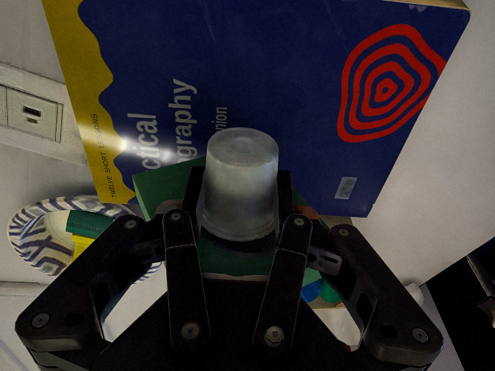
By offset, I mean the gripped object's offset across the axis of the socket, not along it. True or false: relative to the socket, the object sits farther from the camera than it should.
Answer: True
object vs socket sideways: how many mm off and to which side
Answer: 6.5 mm, left
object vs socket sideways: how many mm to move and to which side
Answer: 6.5 mm, right
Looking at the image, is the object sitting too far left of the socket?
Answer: Yes
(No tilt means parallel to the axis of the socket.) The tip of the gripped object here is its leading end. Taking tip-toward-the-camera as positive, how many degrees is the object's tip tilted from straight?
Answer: 3 degrees
